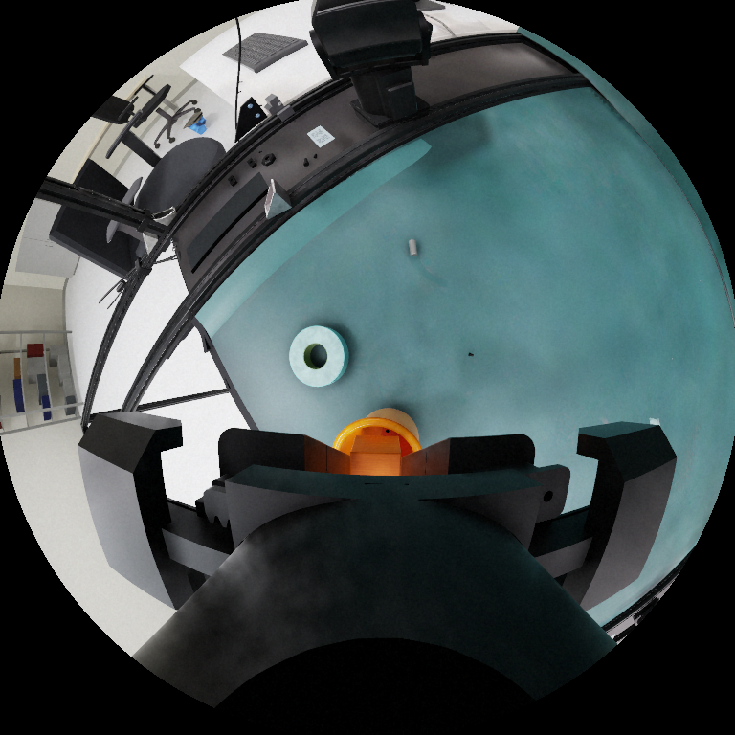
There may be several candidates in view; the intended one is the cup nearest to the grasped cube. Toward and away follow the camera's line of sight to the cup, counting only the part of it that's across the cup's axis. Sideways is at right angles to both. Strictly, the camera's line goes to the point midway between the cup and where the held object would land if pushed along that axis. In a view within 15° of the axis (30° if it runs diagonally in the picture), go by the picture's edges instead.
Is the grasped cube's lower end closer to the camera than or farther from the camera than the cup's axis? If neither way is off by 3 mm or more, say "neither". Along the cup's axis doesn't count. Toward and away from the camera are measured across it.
closer
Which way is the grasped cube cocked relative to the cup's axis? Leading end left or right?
left
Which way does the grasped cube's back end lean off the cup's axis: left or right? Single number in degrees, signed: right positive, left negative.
9
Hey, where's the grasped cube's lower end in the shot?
[376, 454]
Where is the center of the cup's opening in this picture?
[375, 464]
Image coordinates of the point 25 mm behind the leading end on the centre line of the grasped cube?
[375, 474]
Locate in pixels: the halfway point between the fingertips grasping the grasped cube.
[378, 465]
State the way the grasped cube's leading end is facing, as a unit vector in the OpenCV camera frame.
[0.06, -0.09, 0.99]
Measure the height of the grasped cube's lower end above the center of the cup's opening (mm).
2.4 mm
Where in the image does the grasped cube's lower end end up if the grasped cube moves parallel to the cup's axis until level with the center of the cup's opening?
[377, 453]
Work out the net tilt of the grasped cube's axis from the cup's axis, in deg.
10°
